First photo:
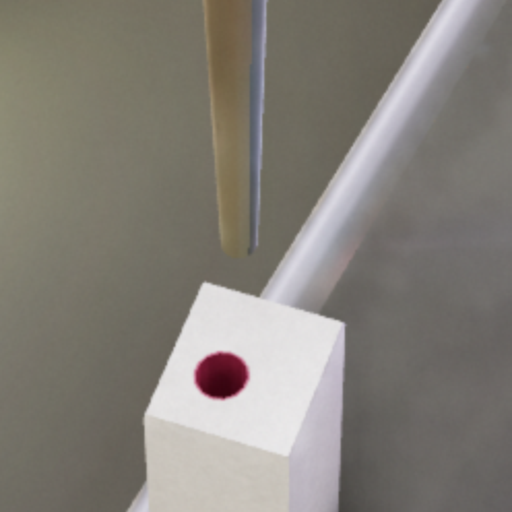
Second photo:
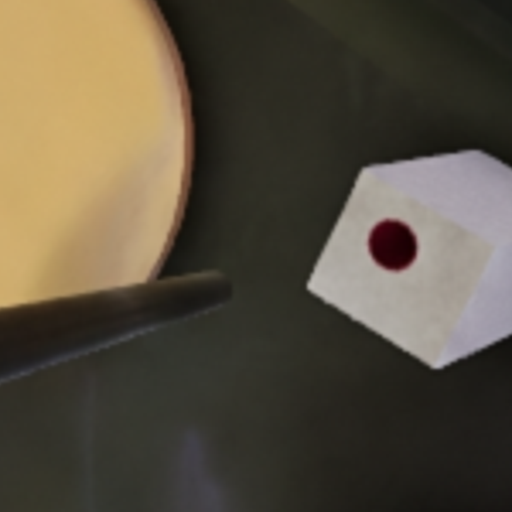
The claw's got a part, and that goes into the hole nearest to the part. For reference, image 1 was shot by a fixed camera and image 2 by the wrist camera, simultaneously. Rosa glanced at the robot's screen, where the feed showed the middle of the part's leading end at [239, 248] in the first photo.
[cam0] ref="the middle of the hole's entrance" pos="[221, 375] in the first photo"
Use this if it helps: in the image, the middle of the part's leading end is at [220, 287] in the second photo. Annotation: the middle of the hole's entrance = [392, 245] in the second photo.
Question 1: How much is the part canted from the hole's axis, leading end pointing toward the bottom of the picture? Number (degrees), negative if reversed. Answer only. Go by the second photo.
0
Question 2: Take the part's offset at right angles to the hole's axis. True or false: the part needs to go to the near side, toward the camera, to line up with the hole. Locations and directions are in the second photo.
True
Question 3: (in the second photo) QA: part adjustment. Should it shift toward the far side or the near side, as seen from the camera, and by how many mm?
Near side, 6.4 mm
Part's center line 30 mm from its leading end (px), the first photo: [235, 69]
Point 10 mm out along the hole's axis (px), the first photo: [220, 326]
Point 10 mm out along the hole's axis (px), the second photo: [360, 253]
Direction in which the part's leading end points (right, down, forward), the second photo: [0.47, -0.07, 0.88]
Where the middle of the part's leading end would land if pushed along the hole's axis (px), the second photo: [346, 254]
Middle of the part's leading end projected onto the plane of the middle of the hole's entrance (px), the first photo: [240, 419]
